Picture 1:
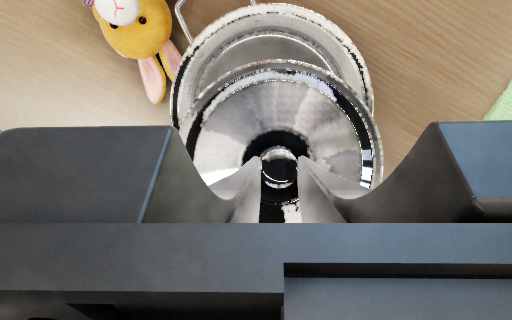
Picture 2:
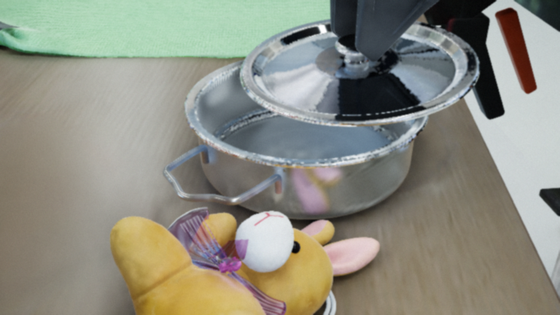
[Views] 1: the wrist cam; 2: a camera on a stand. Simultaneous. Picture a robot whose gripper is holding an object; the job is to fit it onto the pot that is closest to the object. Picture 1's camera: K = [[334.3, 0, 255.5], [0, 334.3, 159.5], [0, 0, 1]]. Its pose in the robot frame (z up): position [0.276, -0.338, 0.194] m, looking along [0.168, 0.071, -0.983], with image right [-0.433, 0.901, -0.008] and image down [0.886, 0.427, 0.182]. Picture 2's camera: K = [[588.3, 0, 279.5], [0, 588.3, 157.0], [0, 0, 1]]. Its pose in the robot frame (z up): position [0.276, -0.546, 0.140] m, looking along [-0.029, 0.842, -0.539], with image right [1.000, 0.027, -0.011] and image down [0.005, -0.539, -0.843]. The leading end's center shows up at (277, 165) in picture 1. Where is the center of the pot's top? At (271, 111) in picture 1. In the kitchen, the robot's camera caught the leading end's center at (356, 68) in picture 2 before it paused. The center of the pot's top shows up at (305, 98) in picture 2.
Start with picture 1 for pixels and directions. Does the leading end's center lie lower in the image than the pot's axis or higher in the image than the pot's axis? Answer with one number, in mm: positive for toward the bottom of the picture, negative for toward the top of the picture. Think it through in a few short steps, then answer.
Leading end at (277, 165), pot at (271, 111)
Gap along the axis ≈ 7.2 mm
Pushed straight on, it lands at (276, 163)
Its miss has a component of 51.3 px toward the bottom of the picture
Scale that way ≈ 2.03 px/mm
Offset = 51.3 / 2.03 = 25.3 mm
=> 25.3
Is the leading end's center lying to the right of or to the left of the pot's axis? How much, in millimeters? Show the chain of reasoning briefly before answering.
Leading end at (277, 165), pot at (271, 111)
Gap along the axis ≈ 7.2 mm
Pushed straight on, it lands at (276, 163)
Its miss has a component of 6.0 px to the right
Scale that way ≈ 2.04 px/mm
Offset = 6.0 / 2.04 = 2.9 mm
=> 2.9 mm right
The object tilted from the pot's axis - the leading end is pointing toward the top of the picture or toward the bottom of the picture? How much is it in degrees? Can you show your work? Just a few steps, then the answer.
Leading end at (277, 165)
10 mm back along its center line: (278, 168)
If it were straight, that would be at (279, 170)
The difference has a component of 1.9 px toward the top of the picture
At about 2.19 px/mm, that's 1.9 / 2.19 = 0.9 mm
Its back end leans asin(0.9 / 10) = 5° that way, so its leading end points toward the bottom of the picture
=> 5° down
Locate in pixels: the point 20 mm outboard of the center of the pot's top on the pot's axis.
(273, 113)
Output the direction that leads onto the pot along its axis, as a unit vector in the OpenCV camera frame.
[0.01, -0.18, 0.98]
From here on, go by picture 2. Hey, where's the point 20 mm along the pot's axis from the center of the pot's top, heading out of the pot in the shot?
(306, 52)
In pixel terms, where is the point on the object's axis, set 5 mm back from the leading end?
(356, 57)
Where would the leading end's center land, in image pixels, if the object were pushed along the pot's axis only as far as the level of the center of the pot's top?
(355, 84)
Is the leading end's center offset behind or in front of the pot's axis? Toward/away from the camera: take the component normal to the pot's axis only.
behind
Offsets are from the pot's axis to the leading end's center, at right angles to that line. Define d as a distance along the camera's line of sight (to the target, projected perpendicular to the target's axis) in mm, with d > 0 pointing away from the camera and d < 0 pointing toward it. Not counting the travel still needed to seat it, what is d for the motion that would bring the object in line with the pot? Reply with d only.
-15.0
